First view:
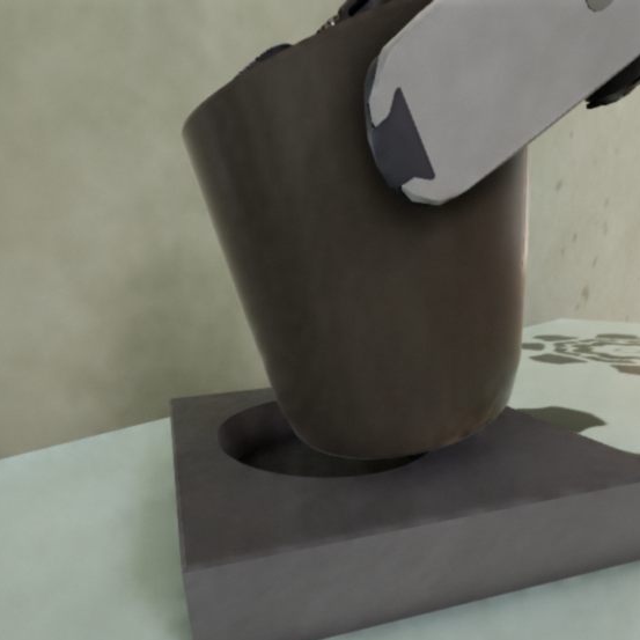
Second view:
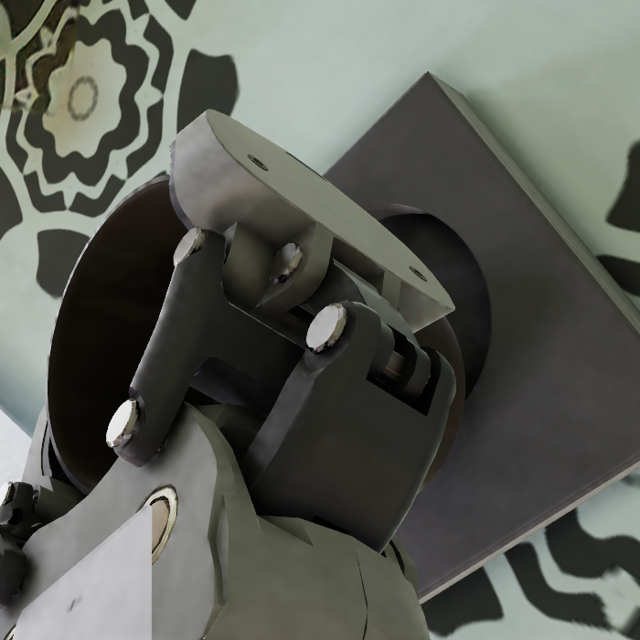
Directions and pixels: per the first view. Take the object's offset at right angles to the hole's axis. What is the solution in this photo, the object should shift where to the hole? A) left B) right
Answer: A

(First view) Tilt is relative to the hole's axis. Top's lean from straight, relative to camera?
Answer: 8.7° toward the camera.

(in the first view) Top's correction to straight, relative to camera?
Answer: 8.7° away from the camera.

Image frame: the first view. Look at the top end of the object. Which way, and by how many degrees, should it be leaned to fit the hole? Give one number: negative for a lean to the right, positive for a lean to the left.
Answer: -12.8°

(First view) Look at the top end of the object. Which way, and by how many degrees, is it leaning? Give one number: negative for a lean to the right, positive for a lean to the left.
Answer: +12.8°
